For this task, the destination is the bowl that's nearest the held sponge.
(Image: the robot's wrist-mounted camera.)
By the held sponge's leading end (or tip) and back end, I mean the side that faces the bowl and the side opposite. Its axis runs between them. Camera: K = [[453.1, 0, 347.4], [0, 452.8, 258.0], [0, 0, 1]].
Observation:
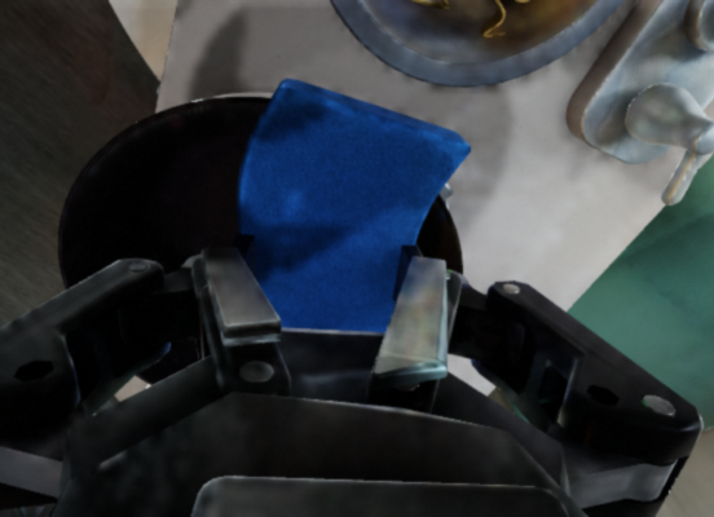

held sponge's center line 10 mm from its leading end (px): (329, 258)

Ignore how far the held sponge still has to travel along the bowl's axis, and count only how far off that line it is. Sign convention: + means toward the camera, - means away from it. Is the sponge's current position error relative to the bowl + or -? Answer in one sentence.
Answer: The error is +.
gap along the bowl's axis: 6 mm
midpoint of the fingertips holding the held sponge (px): (327, 247)
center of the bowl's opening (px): (267, 296)
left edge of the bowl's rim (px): (65, 278)
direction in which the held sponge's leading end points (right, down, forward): [-0.03, -0.51, 0.86]
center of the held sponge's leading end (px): (329, 245)

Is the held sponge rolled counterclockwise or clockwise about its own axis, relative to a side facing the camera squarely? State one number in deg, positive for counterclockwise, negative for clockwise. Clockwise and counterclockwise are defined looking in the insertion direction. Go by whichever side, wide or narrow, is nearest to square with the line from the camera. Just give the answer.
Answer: -11
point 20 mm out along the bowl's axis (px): (261, 328)
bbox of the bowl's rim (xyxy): [62, 103, 458, 415]
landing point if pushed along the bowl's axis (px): (329, 236)

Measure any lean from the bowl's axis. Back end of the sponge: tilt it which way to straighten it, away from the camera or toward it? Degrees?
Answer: Away from the camera, 4°

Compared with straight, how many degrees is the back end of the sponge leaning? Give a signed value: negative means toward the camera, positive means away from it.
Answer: -4°
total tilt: 4 degrees
